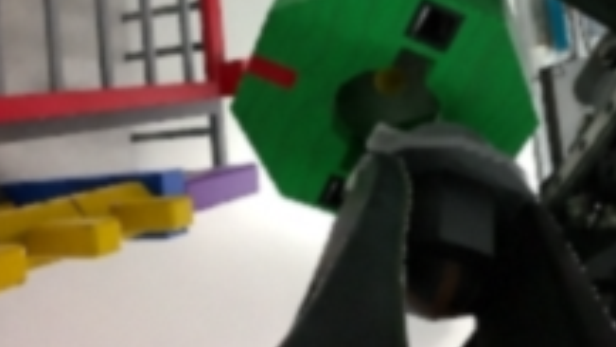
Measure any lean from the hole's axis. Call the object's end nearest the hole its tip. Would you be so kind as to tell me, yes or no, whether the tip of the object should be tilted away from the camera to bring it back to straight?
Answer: Yes
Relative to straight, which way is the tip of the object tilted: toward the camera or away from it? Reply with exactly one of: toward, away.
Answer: toward
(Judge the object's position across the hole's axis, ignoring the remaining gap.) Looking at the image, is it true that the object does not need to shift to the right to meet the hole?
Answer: Yes
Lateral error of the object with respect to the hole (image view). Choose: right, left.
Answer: Right
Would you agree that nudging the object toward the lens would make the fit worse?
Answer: No
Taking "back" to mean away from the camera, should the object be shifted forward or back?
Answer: forward
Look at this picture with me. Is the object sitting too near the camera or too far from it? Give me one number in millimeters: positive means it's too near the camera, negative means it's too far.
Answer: -6 mm
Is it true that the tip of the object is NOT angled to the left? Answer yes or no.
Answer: yes
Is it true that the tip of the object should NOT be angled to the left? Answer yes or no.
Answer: no
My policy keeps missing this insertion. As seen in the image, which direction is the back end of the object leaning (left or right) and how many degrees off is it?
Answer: Left, 3 degrees
